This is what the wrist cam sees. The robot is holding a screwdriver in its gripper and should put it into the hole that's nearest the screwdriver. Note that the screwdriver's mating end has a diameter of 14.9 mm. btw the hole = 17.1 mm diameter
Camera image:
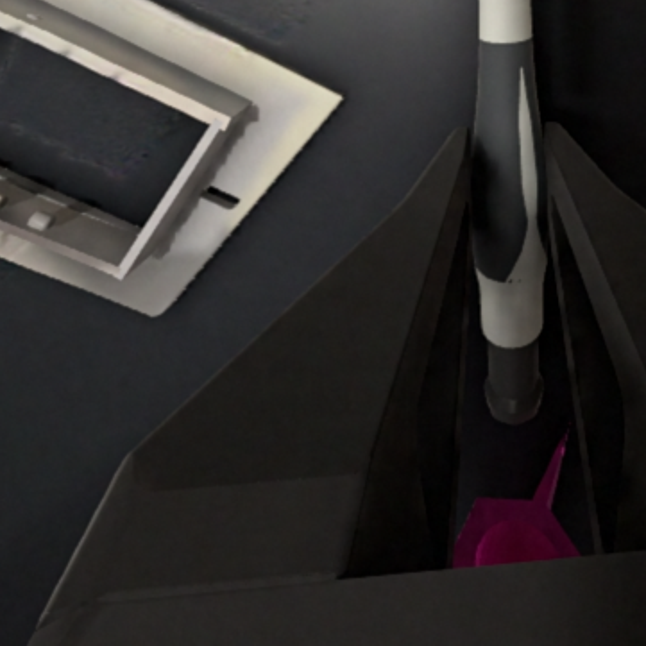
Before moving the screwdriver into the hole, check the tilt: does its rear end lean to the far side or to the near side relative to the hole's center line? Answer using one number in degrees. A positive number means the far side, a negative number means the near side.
-9
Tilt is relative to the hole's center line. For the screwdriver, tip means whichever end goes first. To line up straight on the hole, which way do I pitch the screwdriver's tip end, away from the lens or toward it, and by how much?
Toward the lens, 9°
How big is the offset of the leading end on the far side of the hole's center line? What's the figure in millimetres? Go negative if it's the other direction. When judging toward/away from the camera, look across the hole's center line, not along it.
20.1
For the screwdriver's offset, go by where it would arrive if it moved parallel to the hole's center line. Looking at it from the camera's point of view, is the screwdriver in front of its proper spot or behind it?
behind
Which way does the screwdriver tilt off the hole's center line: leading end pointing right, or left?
right
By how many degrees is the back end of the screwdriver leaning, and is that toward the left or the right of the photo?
13°, toward the left.
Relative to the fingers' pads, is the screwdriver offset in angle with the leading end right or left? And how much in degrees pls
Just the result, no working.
left, 1°
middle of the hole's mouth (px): [520, 571]
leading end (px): [514, 398]
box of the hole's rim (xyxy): [475, 520, 565, 632]
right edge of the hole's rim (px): [565, 594]
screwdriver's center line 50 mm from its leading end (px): [509, 188]
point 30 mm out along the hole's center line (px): [557, 411]
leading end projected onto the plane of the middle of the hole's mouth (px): [501, 454]
